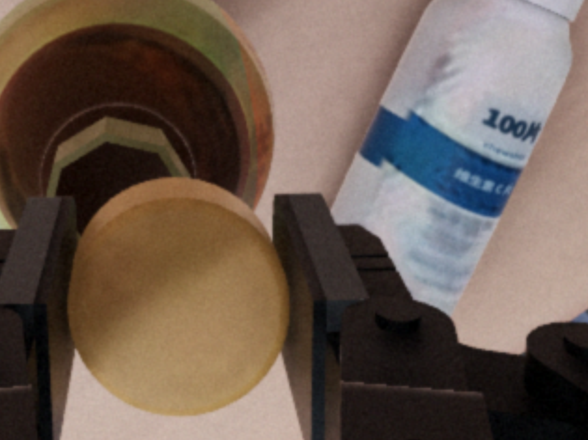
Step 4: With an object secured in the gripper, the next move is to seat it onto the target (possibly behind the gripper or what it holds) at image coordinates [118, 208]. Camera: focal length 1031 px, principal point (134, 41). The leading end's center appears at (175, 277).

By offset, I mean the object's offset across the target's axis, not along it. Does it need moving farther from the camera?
No.

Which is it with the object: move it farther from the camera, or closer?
Move it closer to the camera, 6.4 mm.

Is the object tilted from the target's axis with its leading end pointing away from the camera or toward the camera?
Away

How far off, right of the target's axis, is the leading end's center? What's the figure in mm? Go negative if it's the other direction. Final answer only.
8.3

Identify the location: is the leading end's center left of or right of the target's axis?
Right
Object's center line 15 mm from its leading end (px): (177, 308)
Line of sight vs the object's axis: 16.2°
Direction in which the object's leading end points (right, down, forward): [0.02, -0.06, 1.00]
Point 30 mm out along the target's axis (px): (116, 272)
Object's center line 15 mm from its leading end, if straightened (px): (180, 316)
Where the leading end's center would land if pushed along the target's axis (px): (170, 242)
